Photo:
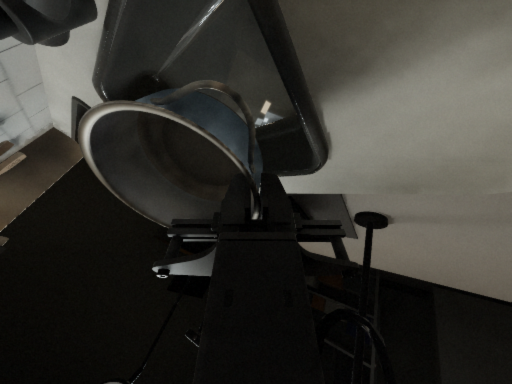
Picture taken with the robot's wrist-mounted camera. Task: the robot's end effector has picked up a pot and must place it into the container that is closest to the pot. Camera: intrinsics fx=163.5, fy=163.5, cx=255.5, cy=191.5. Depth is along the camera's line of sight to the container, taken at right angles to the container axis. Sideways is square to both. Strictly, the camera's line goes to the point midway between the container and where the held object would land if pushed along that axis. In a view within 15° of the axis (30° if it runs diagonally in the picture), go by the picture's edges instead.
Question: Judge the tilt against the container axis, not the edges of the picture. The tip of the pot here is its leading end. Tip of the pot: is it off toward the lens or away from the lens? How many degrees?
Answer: Away from the lens, 19°
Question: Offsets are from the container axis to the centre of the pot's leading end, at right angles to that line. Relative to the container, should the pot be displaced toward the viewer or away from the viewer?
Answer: Away from the viewer
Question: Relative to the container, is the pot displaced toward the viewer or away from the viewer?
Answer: Toward the viewer
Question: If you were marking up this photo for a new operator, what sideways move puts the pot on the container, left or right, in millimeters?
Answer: Left, 22.2 mm
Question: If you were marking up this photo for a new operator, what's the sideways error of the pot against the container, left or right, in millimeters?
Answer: Right, 22.2 mm
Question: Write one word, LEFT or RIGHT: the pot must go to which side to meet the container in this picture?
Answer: LEFT
